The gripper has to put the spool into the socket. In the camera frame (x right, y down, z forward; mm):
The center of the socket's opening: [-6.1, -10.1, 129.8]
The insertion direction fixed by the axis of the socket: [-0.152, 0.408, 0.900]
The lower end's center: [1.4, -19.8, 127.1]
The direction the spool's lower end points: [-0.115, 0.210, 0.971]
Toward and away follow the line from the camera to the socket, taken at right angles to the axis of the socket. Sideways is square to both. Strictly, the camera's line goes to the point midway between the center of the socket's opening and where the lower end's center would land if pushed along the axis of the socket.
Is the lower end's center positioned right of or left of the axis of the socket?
right

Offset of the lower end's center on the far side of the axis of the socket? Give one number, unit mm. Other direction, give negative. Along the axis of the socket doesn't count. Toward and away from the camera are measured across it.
8.9

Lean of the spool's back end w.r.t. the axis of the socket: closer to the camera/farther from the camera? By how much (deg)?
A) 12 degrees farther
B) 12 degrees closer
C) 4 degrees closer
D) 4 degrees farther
B
